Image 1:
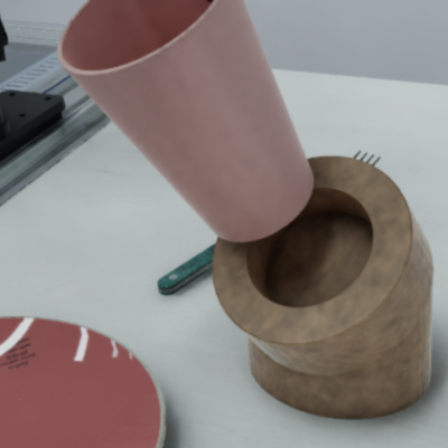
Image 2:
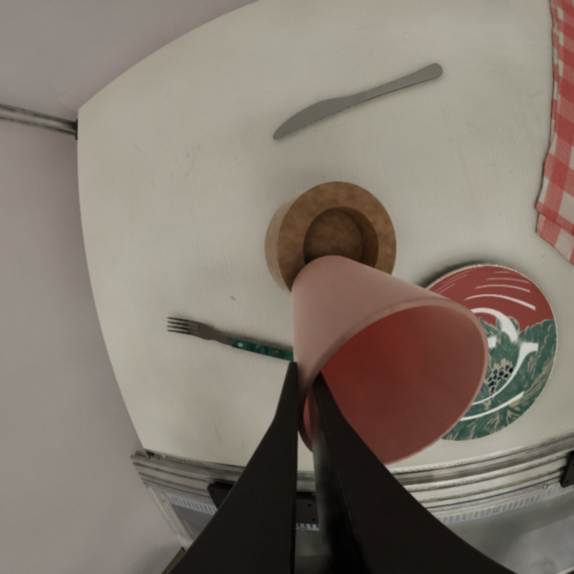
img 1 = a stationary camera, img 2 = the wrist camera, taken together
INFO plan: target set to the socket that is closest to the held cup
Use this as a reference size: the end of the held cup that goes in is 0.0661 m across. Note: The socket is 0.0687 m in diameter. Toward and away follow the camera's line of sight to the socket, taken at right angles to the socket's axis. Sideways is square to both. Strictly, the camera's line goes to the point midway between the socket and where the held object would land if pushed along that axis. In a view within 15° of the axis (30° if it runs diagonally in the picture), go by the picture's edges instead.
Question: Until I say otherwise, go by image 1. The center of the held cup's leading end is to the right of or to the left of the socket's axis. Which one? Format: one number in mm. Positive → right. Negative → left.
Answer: -4.5

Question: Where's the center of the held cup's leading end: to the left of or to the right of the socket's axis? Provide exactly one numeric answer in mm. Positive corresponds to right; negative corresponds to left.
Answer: -4.5

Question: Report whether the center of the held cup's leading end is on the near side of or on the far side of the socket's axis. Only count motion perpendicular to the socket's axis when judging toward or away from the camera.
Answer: far side

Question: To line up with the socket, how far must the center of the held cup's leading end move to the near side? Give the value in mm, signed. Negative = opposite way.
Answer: 36.5

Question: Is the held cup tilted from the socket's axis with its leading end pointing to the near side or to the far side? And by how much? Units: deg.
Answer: 13.4 deg to the near side

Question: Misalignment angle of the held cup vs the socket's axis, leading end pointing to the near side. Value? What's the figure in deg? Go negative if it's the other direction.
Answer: 13.4
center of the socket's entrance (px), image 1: (308, 245)
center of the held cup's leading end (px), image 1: (261, 199)
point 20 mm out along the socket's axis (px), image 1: (294, 227)
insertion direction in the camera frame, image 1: [0.38, 0.46, 0.80]
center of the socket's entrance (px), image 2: (343, 249)
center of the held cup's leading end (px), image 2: (329, 293)
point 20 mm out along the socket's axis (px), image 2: (356, 250)
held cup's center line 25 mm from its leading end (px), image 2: (338, 305)
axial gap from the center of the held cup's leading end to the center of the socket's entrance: 7.5 mm
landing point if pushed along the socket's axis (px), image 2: (325, 291)
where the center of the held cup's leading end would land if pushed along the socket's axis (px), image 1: (267, 206)
